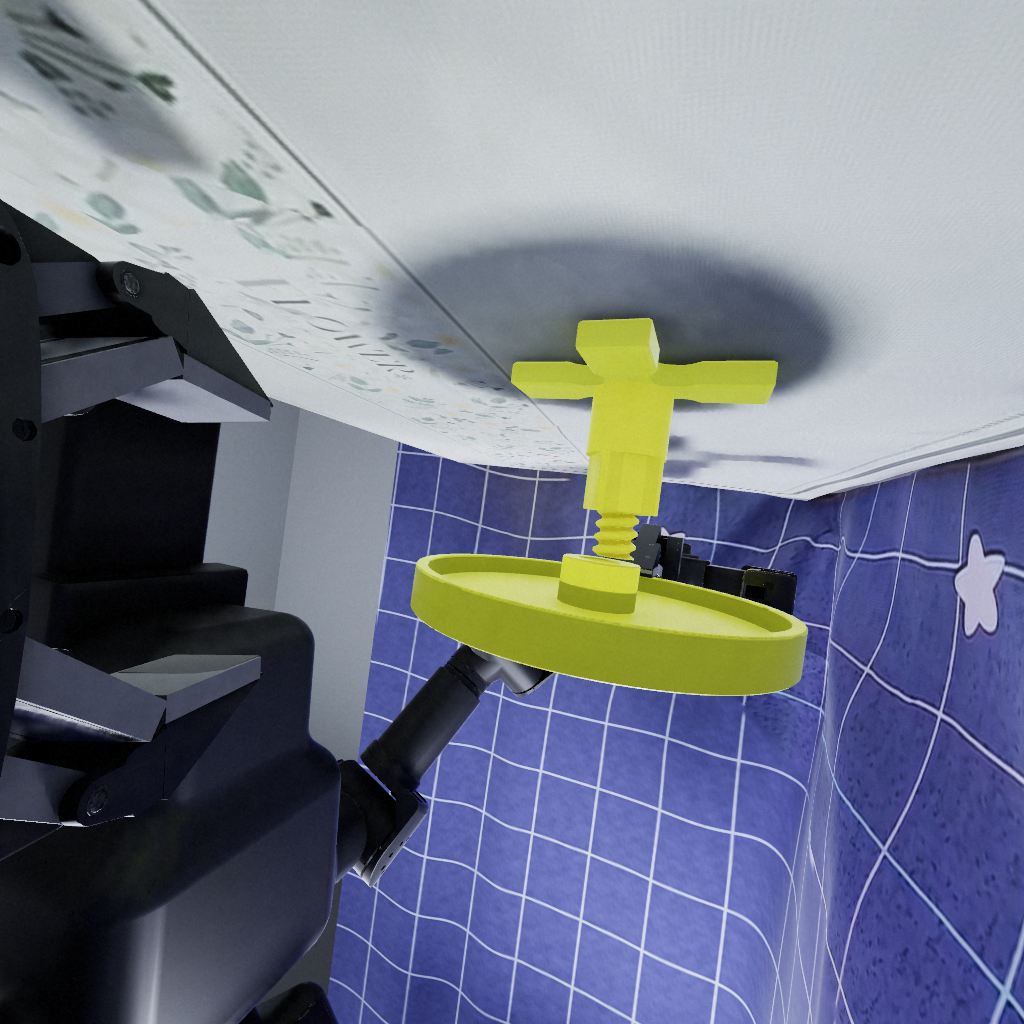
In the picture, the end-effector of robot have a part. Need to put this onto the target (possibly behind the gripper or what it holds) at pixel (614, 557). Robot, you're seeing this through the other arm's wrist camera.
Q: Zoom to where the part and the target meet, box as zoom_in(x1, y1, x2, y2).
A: zoom_in(550, 530, 660, 640)
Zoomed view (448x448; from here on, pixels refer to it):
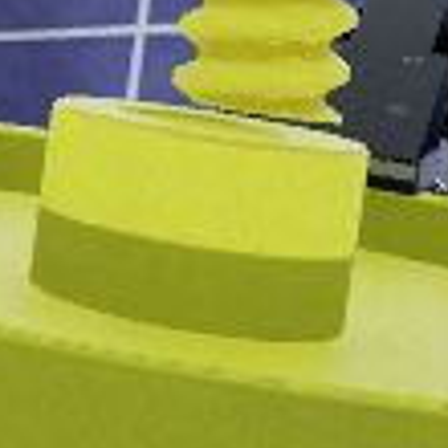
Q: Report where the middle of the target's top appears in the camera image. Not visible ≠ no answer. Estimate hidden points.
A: x=263, y=110
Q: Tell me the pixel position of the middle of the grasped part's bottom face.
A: x=209, y=122
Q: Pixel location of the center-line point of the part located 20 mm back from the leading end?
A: x=188, y=272
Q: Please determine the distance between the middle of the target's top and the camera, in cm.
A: 25.9 cm
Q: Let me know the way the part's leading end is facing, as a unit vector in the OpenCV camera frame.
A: [0.14, -0.99, 0.00]
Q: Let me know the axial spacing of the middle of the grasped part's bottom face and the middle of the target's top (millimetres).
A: 2.8
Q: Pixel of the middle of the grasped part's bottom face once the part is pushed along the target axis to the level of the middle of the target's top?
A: x=212, y=101
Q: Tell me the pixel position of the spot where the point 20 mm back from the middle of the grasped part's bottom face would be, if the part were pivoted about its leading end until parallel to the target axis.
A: x=190, y=272
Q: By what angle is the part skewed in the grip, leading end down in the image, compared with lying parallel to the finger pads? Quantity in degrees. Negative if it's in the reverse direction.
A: -90
